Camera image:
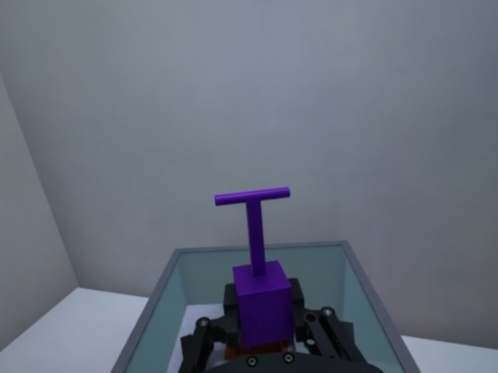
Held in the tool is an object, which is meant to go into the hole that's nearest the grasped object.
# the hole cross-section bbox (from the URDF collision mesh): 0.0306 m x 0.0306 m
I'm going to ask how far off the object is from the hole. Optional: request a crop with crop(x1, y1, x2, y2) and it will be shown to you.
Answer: crop(150, 123, 400, 373)
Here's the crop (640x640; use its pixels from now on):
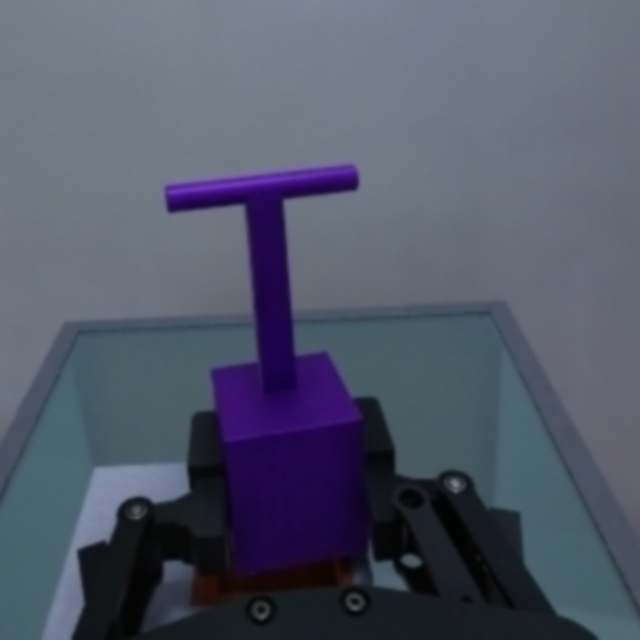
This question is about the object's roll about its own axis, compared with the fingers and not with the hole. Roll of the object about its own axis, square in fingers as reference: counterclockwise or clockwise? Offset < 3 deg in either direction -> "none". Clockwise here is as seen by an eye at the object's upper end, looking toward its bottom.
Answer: Counterclockwise
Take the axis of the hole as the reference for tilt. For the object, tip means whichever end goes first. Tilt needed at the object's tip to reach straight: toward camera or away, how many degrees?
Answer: Away, 7°
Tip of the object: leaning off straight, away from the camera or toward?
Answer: Toward
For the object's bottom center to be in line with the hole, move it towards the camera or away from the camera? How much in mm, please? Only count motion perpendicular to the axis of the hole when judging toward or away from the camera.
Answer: 0.1 mm towards
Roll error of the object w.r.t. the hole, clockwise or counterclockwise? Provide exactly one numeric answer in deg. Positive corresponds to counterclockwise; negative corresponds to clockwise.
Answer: 10
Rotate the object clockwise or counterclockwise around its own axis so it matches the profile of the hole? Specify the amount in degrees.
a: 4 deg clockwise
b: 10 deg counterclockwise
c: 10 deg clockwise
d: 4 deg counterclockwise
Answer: c
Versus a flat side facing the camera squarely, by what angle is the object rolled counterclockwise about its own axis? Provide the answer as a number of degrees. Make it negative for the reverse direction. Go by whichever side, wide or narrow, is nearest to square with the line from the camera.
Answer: 8
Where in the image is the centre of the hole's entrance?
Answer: [271, 533]
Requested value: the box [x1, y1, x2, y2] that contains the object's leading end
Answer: [222, 466, 369, 577]
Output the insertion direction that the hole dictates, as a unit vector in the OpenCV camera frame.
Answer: [0.08, 0.93, 0.35]
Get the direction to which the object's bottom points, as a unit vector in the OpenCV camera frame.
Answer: [0.08, 0.97, 0.23]
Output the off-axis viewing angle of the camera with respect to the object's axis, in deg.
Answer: 50
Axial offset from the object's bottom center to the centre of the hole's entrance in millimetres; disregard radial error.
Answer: 4.7 mm
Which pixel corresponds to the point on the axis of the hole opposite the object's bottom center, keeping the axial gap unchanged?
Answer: [270, 518]
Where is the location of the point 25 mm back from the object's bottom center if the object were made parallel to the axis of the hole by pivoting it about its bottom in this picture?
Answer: [283, 434]
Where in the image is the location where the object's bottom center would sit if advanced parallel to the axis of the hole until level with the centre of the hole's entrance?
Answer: [291, 531]
